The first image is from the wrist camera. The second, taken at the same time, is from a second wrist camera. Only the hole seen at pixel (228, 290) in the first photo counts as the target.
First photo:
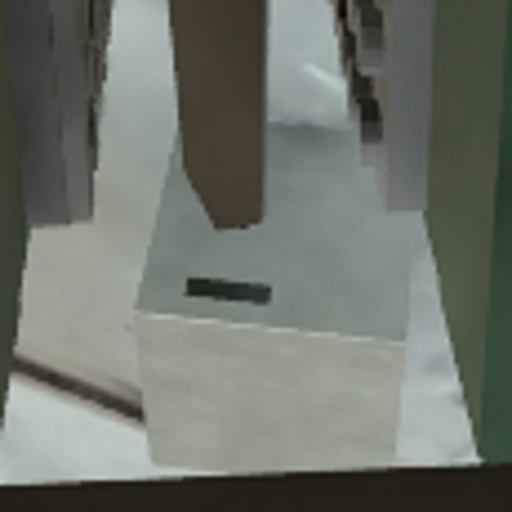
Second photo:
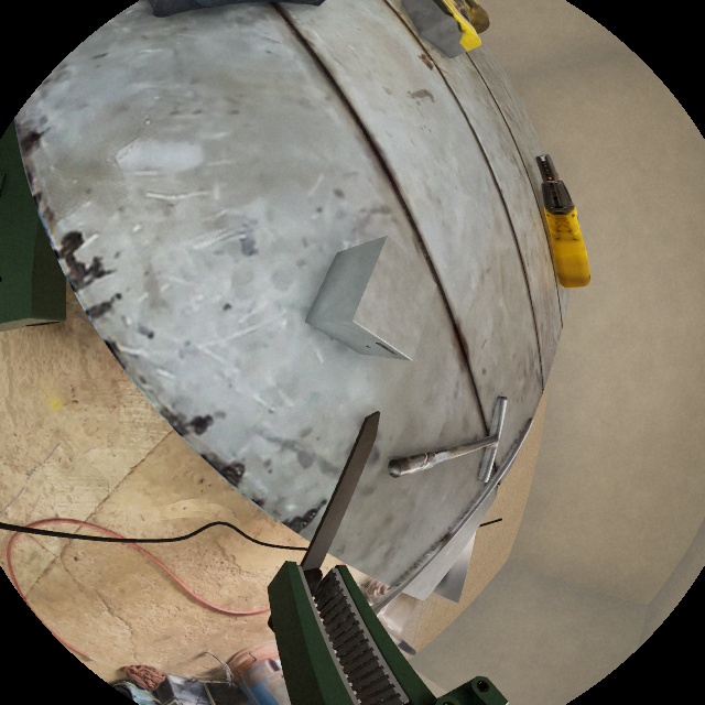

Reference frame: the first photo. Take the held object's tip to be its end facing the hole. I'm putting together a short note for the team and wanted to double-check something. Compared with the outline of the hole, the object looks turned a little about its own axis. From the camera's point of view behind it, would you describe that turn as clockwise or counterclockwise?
Clockwise
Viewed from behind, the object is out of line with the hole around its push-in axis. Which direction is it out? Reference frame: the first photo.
Clockwise
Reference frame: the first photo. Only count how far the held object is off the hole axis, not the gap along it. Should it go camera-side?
No.
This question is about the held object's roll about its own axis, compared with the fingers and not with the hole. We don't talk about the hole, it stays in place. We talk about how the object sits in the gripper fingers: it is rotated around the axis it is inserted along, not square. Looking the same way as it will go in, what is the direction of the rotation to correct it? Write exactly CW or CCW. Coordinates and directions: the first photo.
CCW
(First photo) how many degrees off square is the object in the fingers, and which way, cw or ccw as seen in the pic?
21° cw
